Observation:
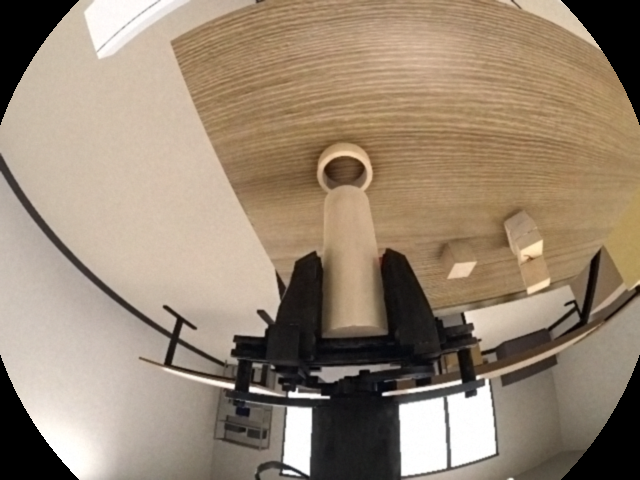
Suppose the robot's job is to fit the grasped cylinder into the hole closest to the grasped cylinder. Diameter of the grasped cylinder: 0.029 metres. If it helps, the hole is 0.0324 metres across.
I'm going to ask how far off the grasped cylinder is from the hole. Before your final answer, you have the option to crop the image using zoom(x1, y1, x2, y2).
zoom(200, 60, 490, 350)
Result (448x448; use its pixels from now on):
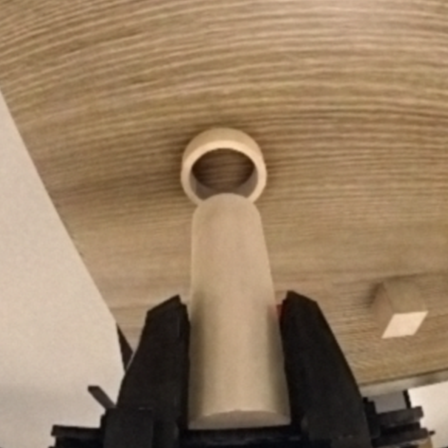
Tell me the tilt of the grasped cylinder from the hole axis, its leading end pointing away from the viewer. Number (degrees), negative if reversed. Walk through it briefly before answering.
Leading end at (226, 221)
50 mm back along its center line: (233, 314)
If it were straight, that would be at (231, 315)
The difference has a component of 1.4 px toward the viewer
At about 1.77 px/mm, that's 1.4 / 1.77 = 0.8 mm
Its back end leans asin(0.8 / 50) = 1° that way, so its leading end points away from the viewer
So: 1
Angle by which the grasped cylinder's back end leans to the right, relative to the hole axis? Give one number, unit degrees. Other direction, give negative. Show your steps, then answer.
Leading end at (226, 221)
50 mm back along its center line: (233, 314)
If it were straight, that would be at (231, 315)
The difference has a component of 1.6 px to the right
At about 2.99 px/mm, that's 1.6 / 2.99 = 0.5 mm
Its back end leans asin(0.5 / 50) = 1° that way, so its leading end points to the left
So: 1
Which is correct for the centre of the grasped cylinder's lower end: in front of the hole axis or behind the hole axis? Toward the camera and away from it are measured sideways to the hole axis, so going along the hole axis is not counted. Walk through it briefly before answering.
Leading end at (226, 221), hole at (223, 178)
Gap along the axis ≈ 25.5 mm
Pushed straight in, it lands at (223, 188)
Its miss has a component of 9.4 px away from the viewer
Scale that way ≈ 1.74 px/mm
Offset = 9.4 / 1.74 = 5.4 mm
So: Behind
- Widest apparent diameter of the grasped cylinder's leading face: 67 px
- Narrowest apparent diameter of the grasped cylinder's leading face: 53 px
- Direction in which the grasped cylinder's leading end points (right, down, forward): [0.03, -0.73, 0.68]
